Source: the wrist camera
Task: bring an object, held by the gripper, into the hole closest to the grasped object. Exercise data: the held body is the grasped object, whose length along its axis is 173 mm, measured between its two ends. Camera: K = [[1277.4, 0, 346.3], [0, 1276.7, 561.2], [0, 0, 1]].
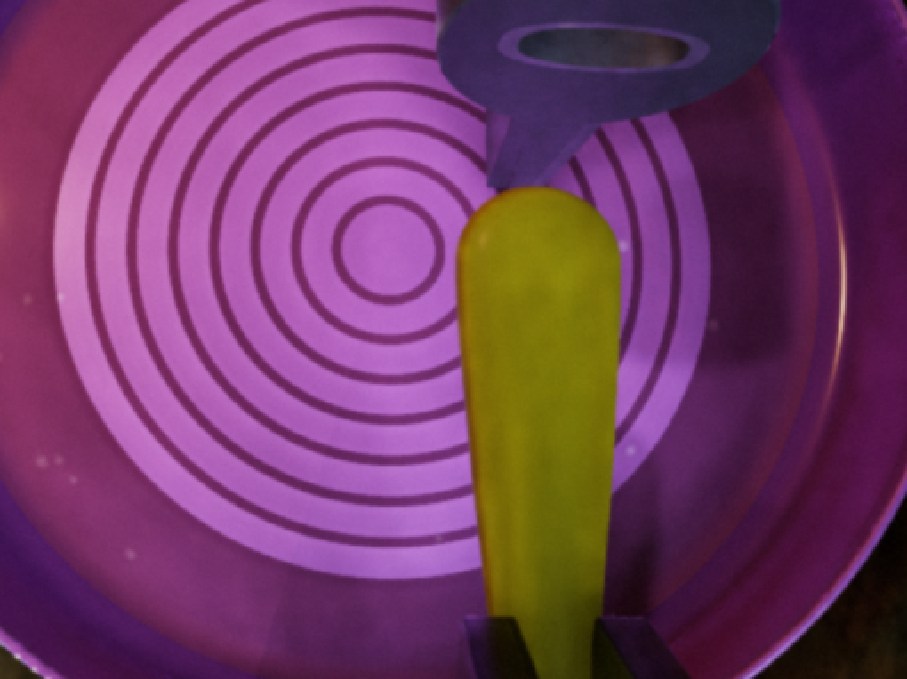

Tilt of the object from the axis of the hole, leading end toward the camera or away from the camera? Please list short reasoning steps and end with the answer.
Leading end at [536, 187]
50 mm back along its center line: [540, 549]
If it were straight, that would be at [543, 546]
The difference has a component of 4.8 px away from the camera
At about 0.98 px/mm, that's 4.8 / 0.98 = 4.9 mm
Its tail end leans asin(4.9 / 50) = 6° that way, so its leading end points toward the camera
Answer: Toward
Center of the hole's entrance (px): [603, 48]
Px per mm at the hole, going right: 7.4
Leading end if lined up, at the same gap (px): [607, 182]
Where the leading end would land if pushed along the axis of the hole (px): [534, 54]
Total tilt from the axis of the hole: 6°
